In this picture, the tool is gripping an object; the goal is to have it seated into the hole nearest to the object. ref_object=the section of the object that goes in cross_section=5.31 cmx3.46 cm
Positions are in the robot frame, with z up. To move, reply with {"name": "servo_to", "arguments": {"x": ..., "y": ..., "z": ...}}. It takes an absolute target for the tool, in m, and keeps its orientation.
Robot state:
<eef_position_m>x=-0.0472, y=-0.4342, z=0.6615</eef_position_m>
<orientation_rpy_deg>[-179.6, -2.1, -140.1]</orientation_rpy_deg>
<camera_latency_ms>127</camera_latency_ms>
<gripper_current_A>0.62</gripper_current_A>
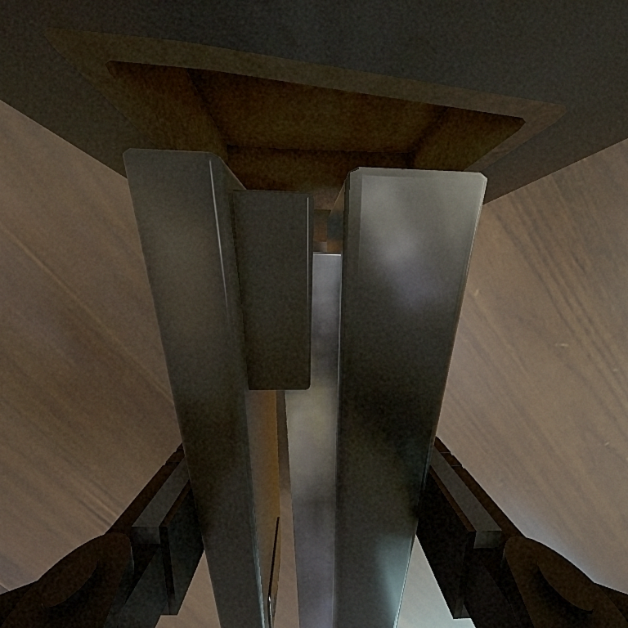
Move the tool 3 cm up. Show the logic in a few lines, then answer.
Now at x=-0.0472, y=-0.4342, z=0.6615
Move by x=0.0000, y=0.0000, z=0.0300
x: -0.0472 + 0.0000 = -0.0472
y: -0.4342 + 0.0000 = -0.4342
z: 0.6615 + 0.0300 = 0.6915
Answer: {"name": "servo_to", "arguments": {"x": -0.0472, "y": -0.4342, "z": 0.6915}}
